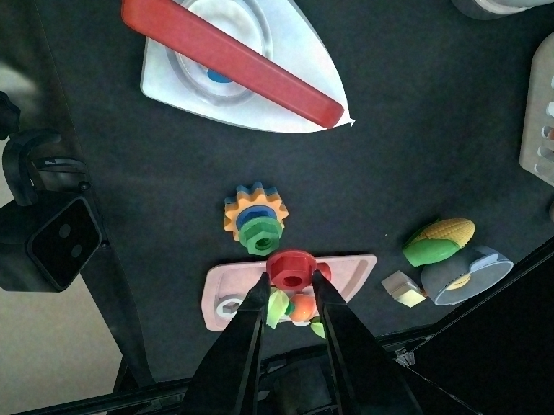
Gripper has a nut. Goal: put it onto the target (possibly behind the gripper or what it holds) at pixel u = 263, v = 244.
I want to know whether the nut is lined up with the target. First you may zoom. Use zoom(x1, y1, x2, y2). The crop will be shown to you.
zoom(230, 180, 340, 290)
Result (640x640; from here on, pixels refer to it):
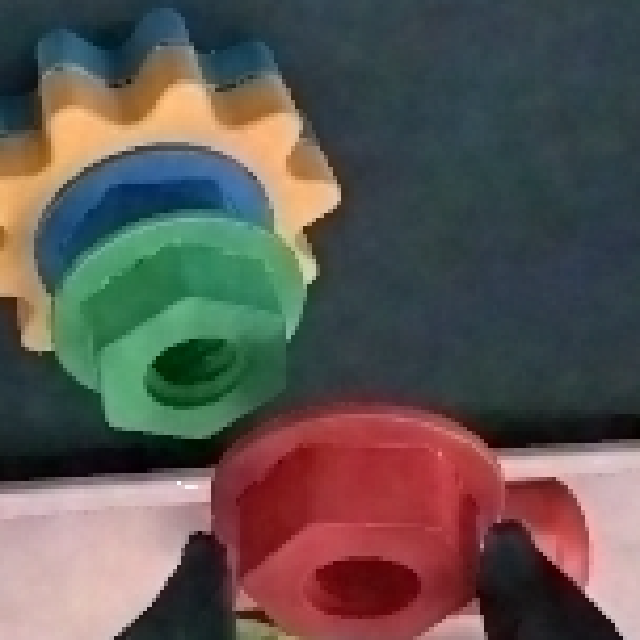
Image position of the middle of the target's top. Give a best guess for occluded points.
(194, 375)
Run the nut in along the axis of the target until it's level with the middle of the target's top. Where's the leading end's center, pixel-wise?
(312, 367)
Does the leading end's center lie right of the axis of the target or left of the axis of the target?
Right
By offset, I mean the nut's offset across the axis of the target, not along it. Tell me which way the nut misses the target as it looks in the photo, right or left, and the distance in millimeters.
Right, 14.7 millimeters
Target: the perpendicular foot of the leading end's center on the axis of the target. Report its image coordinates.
(227, 503)
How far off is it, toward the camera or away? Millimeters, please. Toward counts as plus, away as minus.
-5.4 mm
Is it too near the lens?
No
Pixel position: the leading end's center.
(356, 490)
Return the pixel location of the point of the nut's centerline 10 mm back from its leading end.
(360, 567)
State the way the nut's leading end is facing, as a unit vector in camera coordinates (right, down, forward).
[0.00, -0.66, 0.75]
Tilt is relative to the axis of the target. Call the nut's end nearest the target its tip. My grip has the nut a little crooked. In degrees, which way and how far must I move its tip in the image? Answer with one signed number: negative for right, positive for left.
14°
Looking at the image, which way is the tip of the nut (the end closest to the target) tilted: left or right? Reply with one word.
right
